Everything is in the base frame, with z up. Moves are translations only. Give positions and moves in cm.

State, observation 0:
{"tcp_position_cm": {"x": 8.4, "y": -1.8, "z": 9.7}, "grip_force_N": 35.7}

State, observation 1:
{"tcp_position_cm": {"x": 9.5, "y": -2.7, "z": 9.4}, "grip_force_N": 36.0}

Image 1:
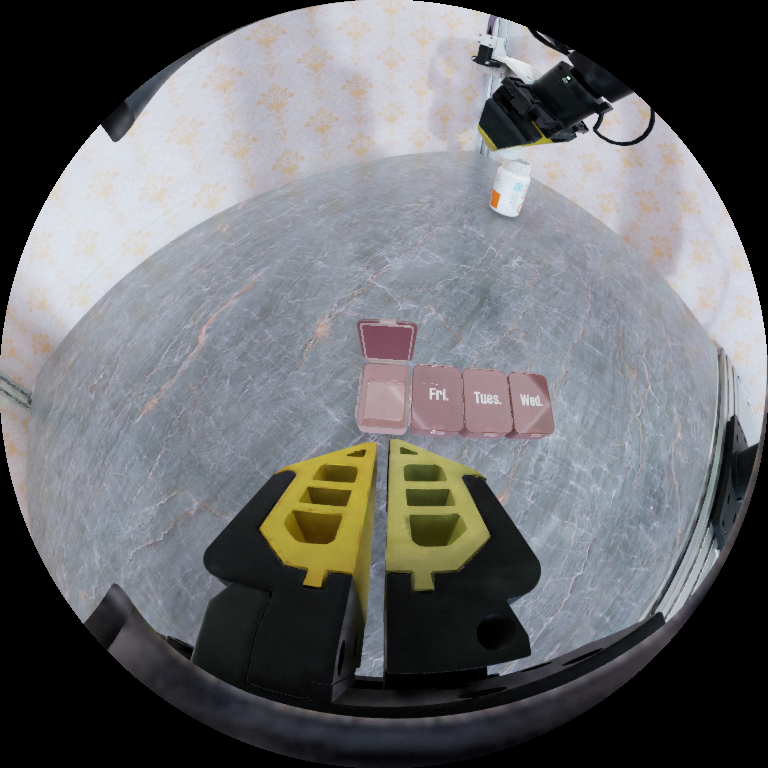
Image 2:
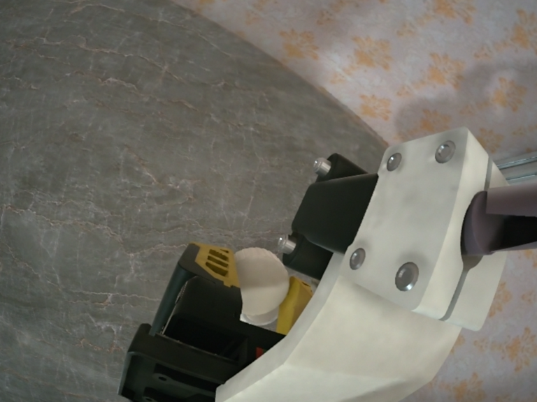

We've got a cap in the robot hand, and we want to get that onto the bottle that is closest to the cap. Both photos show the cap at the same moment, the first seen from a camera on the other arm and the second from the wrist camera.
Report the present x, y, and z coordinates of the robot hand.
{"x": 9.5, "y": -2.7, "z": 9.4}
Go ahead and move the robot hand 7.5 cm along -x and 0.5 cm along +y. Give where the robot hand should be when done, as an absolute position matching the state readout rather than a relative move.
{"x": 2.0, "y": -2.2, "z": 9.4}
